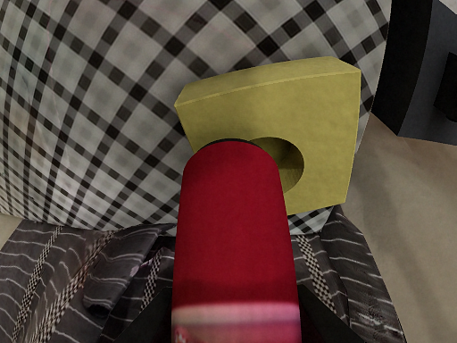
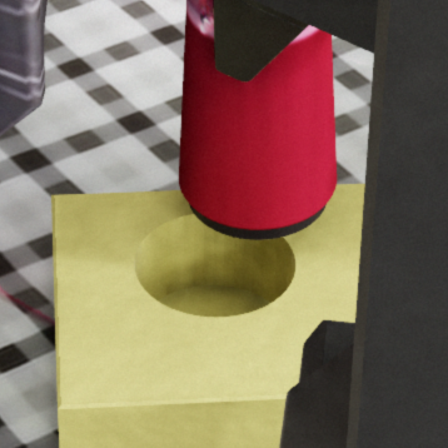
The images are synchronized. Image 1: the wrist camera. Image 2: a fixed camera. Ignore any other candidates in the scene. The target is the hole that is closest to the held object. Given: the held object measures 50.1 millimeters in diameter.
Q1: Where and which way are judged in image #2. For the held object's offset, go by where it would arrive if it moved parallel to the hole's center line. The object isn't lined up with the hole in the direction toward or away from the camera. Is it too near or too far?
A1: Too far
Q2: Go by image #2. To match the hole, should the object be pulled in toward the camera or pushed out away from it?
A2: Pulled in
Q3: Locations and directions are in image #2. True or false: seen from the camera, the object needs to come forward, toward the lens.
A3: True
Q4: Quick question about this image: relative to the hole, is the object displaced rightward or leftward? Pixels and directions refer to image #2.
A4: It's displaced rightward.
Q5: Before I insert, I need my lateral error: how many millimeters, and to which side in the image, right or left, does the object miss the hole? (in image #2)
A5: 13.0 mm, right
